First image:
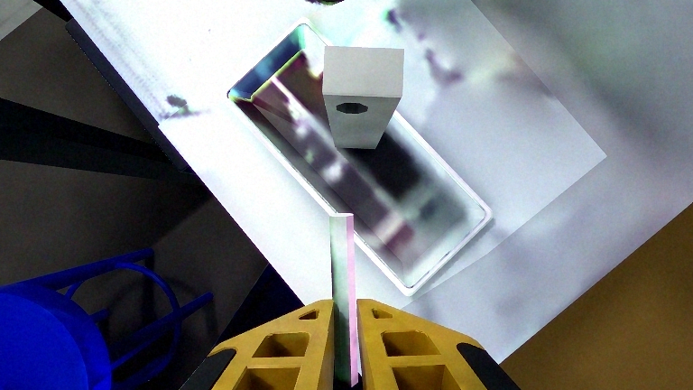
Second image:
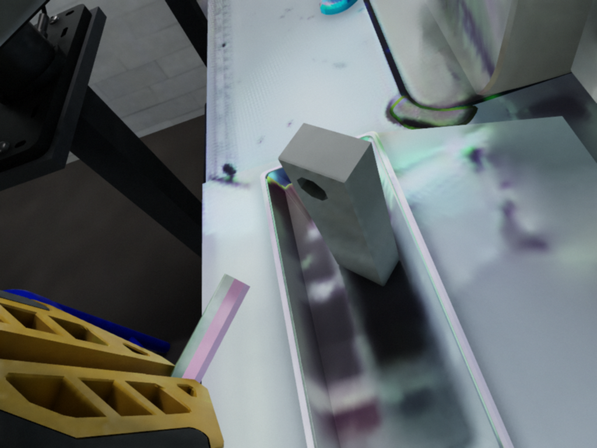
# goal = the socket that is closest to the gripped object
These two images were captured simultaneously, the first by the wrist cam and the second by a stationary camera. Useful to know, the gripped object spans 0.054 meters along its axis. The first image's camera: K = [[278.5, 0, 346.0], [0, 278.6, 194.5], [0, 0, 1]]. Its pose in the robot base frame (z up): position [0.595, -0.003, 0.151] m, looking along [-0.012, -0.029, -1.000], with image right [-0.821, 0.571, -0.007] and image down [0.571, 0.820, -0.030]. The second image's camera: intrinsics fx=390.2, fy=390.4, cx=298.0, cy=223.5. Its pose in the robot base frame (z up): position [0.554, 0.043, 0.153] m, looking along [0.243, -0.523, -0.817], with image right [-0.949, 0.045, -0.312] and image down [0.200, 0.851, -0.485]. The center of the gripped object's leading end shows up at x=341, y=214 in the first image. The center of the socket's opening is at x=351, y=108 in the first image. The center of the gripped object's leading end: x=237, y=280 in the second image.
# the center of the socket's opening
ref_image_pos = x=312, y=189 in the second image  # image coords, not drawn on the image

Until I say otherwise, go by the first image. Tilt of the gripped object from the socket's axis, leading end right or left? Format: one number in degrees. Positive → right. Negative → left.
-4
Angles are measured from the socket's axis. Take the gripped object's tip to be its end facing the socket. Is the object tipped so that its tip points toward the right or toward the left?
Its tip points toward the left.
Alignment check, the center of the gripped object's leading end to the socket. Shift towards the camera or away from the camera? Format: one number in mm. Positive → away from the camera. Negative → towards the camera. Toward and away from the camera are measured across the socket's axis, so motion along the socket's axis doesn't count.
2
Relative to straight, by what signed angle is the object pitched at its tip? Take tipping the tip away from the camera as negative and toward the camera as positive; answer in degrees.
+6°
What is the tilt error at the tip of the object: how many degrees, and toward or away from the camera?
6° toward the camera
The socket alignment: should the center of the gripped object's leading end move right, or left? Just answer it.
Right
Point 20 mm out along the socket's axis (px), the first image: x=349, y=169
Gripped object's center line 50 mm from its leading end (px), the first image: x=346, y=366
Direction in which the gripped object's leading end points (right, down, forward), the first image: [-0.03, -1.00, -0.08]
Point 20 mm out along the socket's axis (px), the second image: x=275, y=243
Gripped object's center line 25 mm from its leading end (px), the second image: x=191, y=366
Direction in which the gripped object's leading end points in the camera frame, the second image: [0.44, -0.87, 0.22]
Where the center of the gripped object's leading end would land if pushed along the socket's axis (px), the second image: x=304, y=182
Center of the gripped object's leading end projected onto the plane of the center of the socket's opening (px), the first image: x=345, y=105
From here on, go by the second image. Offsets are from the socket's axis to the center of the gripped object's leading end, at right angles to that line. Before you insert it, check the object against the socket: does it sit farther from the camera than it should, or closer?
Closer
